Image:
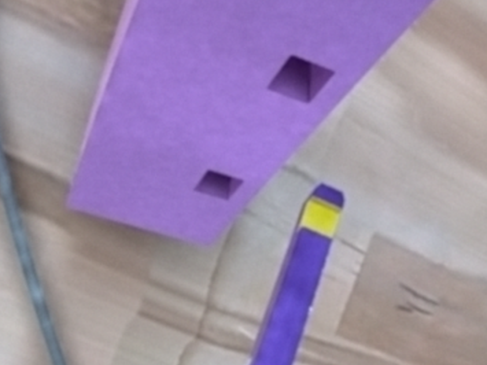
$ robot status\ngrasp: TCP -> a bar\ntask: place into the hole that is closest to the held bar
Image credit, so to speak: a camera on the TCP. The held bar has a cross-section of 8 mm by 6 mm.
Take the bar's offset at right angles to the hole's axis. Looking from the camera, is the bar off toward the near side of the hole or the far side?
Far side
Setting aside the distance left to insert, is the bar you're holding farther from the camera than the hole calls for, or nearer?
Farther
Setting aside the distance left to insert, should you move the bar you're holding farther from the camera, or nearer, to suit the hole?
Nearer
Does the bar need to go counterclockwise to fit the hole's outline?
No
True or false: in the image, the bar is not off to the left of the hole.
True
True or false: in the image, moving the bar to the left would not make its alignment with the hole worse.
True
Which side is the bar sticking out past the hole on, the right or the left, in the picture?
right
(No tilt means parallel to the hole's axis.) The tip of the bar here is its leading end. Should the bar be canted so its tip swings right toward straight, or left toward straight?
Left
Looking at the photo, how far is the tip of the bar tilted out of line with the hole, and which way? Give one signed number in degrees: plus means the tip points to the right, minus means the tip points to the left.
14°
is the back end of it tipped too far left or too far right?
left
